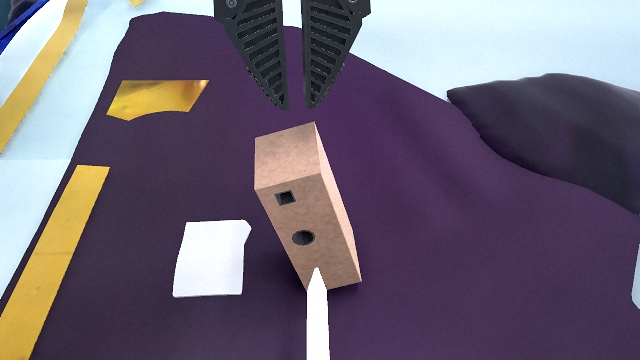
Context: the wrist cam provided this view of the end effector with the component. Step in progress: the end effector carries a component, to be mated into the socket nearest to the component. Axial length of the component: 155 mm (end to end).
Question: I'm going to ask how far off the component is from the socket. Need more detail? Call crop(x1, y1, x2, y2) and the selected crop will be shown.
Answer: crop(240, 180, 390, 330)
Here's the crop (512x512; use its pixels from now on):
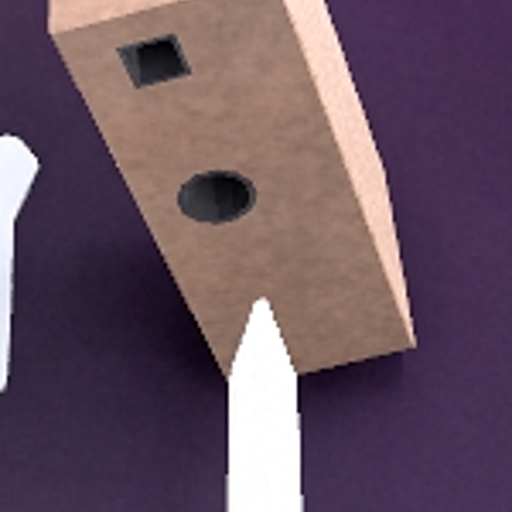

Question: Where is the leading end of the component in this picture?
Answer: (261, 302)

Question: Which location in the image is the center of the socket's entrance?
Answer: (217, 197)

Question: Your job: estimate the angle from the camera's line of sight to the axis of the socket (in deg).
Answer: 48 degrees

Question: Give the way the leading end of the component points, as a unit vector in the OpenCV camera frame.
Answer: [-0.02, -0.50, 0.87]

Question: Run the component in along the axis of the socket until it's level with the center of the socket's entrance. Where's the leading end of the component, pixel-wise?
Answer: (247, 166)

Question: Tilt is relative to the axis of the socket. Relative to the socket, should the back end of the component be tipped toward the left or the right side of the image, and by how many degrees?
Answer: Toward the right side, 3 degrees

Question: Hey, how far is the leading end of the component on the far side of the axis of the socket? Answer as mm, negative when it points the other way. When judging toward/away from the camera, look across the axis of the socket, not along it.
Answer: -6.2

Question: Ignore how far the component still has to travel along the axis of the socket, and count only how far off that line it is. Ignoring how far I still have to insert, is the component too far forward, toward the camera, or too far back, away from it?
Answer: It's too far forward.

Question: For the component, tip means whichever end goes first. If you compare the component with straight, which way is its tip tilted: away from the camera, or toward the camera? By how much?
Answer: Away from the camera, 12 degrees

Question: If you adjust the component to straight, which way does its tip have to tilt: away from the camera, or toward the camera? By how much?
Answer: Toward the camera, 12 degrees
